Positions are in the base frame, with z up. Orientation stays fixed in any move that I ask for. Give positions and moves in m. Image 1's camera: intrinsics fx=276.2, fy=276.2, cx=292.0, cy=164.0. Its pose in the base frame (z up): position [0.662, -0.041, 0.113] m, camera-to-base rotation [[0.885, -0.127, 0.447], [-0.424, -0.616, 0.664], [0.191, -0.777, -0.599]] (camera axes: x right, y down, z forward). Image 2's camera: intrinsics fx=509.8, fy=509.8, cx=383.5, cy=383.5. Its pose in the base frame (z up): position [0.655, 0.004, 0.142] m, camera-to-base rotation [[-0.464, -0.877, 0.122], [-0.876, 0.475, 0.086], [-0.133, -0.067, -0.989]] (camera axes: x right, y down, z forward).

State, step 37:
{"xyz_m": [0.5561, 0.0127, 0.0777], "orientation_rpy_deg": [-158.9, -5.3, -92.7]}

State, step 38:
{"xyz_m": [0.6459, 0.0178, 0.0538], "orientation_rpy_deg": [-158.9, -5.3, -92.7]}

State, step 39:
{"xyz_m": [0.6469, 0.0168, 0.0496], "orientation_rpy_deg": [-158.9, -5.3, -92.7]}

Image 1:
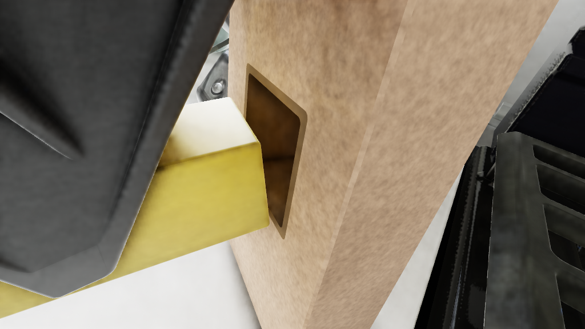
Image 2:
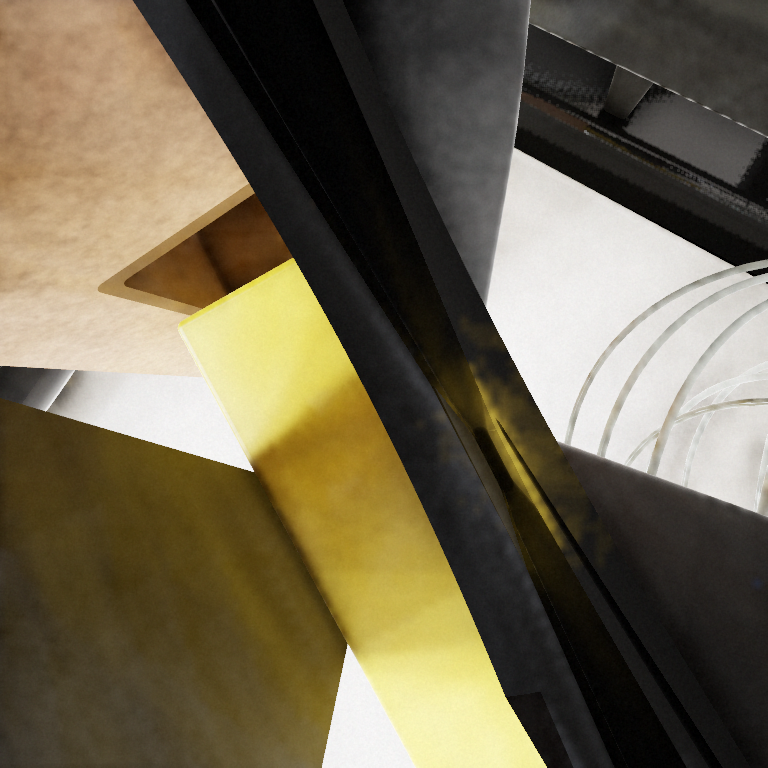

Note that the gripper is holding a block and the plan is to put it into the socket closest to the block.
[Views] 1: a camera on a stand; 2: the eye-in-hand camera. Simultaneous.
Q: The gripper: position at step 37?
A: [0.5561, 0.0127, 0.0777]
